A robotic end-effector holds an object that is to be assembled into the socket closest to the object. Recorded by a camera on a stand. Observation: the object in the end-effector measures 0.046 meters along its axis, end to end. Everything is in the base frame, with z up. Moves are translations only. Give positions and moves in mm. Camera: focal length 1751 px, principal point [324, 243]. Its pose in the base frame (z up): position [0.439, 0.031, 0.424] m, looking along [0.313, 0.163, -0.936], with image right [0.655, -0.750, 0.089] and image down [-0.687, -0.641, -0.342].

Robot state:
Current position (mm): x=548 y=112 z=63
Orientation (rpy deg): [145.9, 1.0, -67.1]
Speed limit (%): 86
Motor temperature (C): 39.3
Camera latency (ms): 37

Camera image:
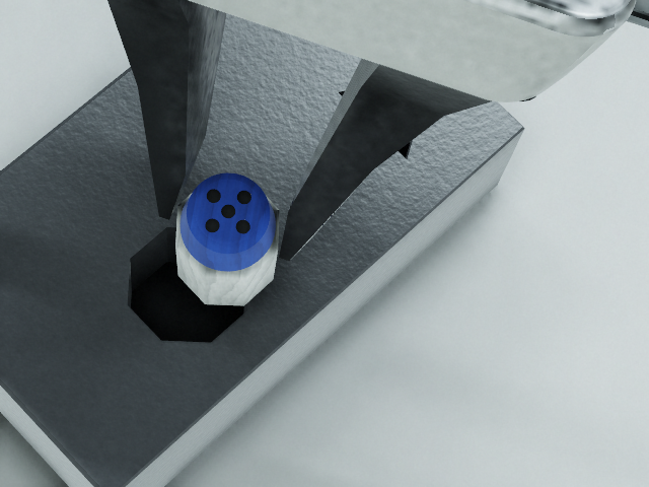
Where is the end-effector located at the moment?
x=548 y=112 z=63
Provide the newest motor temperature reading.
39.3 C
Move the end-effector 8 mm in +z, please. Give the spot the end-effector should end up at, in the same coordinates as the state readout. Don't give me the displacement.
x=548 y=112 z=71
